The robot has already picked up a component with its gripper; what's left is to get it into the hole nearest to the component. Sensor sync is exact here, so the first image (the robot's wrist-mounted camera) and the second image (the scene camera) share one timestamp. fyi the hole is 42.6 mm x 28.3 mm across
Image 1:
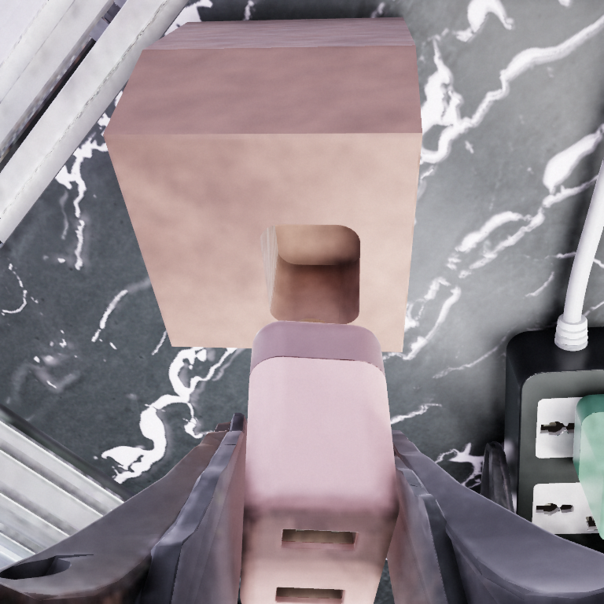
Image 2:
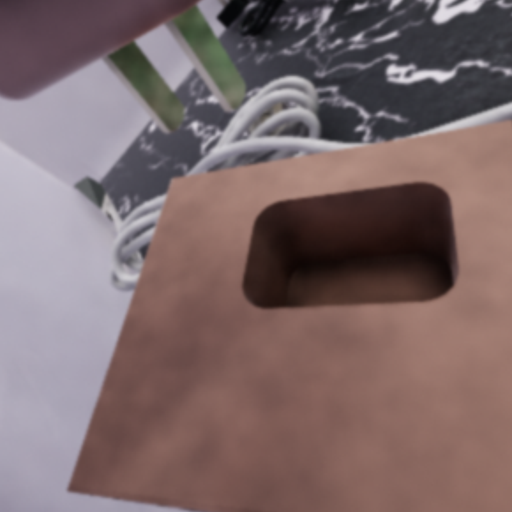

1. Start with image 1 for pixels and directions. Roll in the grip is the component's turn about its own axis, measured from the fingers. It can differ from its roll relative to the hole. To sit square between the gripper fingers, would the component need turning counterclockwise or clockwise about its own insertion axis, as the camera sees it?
Counterclockwise
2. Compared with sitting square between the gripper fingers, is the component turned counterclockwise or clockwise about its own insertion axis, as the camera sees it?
Clockwise
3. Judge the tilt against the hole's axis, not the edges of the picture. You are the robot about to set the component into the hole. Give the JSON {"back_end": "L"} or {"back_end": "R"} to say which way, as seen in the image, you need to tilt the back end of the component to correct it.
{"back_end": "L"}
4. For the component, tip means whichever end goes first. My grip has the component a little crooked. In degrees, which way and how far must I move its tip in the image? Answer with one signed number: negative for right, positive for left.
-4°
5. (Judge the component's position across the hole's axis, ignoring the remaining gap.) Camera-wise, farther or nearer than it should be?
Nearer
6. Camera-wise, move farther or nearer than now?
Farther
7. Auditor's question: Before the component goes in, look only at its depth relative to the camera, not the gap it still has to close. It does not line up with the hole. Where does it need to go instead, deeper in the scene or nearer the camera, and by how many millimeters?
Deeper in the scene, 14.3 mm
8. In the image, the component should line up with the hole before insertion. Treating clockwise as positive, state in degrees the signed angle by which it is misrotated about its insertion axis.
+7°
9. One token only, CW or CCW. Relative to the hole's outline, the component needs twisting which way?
CCW
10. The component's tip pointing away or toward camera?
away
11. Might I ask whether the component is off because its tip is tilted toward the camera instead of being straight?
No
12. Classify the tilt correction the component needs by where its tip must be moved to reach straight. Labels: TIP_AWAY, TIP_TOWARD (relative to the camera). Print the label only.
TIP_TOWARD
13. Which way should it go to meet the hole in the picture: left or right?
Left
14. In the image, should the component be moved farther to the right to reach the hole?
No
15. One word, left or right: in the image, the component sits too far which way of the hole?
right
